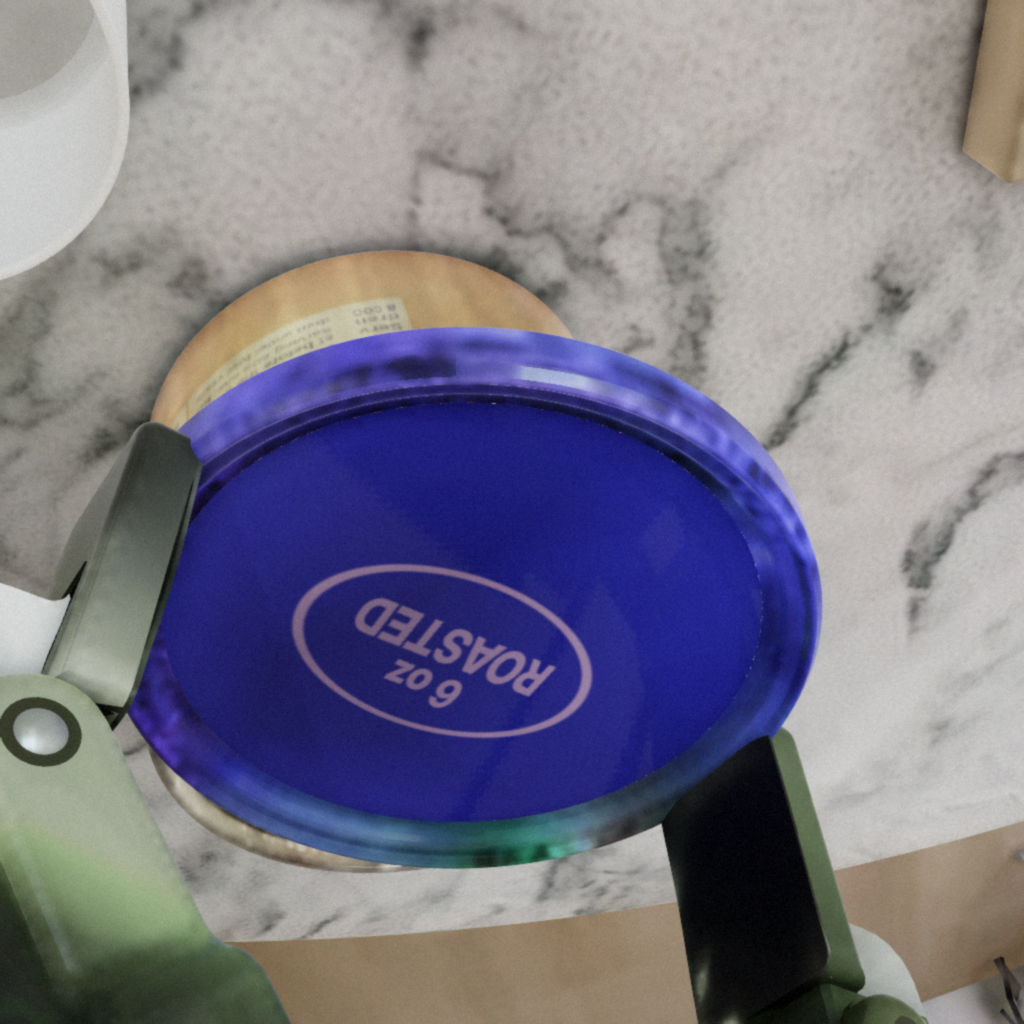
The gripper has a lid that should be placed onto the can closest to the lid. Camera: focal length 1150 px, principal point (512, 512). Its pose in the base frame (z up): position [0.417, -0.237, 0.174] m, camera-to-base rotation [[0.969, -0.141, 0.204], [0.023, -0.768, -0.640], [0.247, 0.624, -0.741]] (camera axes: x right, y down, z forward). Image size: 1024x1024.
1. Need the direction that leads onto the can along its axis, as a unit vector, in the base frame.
[0.00, 0.00, -1.00]
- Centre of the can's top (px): (448, 699)
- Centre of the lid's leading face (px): (465, 624)
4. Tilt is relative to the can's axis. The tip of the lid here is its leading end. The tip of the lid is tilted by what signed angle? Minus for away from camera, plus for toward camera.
-2°
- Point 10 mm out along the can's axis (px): (463, 752)
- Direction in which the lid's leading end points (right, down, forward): [-0.04, -0.64, 0.77]
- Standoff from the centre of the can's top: 1.08 cm
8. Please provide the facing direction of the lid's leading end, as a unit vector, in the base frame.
[0.21, 0.00, -0.98]
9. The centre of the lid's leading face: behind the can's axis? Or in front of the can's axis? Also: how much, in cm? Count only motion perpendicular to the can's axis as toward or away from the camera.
In front, 2.58 cm
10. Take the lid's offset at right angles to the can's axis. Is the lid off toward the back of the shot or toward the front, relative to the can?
Toward the front
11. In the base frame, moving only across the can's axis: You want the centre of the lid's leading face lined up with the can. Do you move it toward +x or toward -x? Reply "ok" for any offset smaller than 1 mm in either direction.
ok
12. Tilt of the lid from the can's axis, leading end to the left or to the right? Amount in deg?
Right, 12°
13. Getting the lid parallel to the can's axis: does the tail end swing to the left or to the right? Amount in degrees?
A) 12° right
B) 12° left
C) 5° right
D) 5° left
A
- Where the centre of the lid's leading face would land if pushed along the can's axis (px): (447, 567)
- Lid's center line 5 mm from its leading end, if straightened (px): (474, 653)
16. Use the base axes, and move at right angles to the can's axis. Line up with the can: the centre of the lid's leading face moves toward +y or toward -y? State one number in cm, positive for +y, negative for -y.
-2.63
